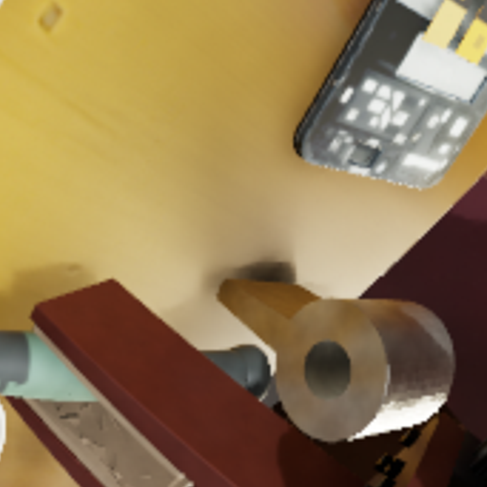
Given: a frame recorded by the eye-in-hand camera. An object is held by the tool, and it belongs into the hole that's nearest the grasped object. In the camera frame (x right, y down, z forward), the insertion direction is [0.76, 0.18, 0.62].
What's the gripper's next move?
Tilt the object's back end 3 deg down in the image, pivoting on its leading end. Then slide it straight in.

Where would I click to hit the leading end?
[255, 374]

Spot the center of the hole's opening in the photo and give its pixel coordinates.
[326, 370]

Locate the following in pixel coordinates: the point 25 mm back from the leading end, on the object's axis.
[170, 372]

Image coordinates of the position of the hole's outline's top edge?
[325, 340]

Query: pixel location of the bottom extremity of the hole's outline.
[328, 400]

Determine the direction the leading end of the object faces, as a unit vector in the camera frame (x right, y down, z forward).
[0.78, 0.22, 0.58]

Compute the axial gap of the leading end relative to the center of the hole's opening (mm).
27 mm

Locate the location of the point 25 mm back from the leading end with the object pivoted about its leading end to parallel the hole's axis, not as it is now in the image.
[172, 377]

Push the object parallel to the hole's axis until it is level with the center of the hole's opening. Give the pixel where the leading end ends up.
[326, 370]

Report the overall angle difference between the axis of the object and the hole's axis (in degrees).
3 deg
